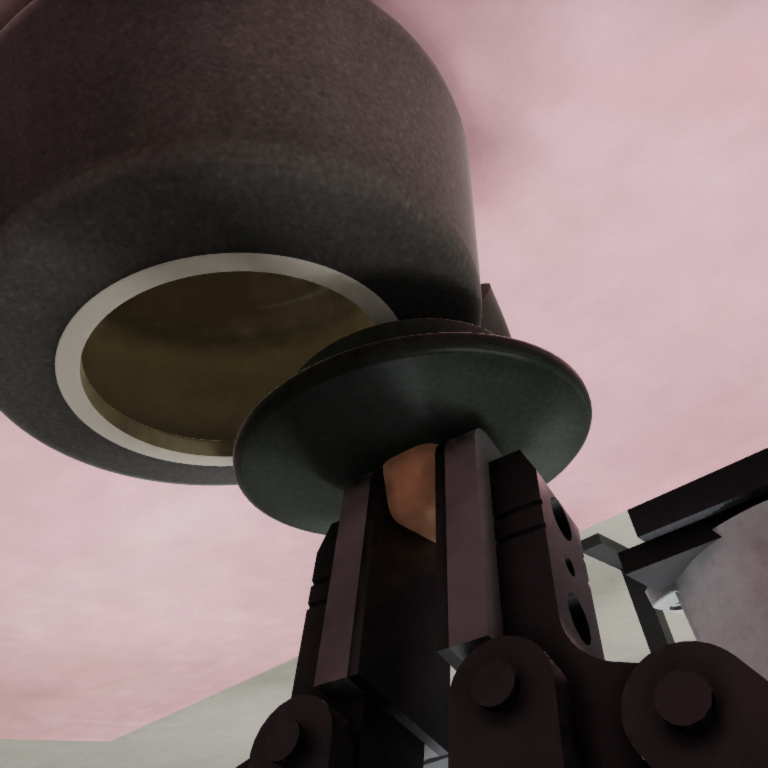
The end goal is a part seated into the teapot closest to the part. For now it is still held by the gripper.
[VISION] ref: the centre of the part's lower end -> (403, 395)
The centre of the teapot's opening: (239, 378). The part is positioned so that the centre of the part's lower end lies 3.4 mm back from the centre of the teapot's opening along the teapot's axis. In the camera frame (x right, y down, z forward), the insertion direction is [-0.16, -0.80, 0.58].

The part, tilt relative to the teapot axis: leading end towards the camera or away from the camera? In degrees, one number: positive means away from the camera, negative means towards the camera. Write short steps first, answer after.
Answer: If it were straight, the part would be seen about 56° from end-on
It's seen about 56° from end-on
Its back end leans 56 - 56 = 0°
=> 0
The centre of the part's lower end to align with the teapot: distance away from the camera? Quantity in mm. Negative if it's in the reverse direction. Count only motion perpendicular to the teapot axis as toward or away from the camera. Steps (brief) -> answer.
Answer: Leading end at (403, 395), teapot at (239, 378)
Gap along the axis ≈ 3.4 mm
Pushed straight in, it lands at (400, 380)
Its miss has a component of 23.7 px away from the camera
Scale that way ≈ 3.4 px/mm
Offset = 23.7 / 3.4 = 7.0 mm
=> -7.0
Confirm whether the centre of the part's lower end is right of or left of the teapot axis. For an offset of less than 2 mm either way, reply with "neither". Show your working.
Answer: Leading end at (403, 395), teapot at (239, 378)
Gap along the axis ≈ 3.4 mm
Pushed straight in, it lands at (400, 380)
Its miss has a component of 158.2 px right
Scale that way ≈ 5.73 px/mm
Offset = 158.2 / 5.73 = 27.6 mm
=> Right
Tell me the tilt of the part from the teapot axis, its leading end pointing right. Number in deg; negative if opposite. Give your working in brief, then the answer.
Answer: Leading end at (403, 395)
20 mm back along its center line: (422, 495)
If it were straight, that would be at (424, 495)
The difference has a component of 1.7 px left
At about 6.13 px/mm, that's 1.7 / 6.13 = 0.3 mm
Its back end leans asin(0.3 / 20) = 1° that way, so its leading end points right
=> 1
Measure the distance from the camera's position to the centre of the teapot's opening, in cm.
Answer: 13.1 cm
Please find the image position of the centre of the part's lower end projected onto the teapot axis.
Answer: (240, 394)
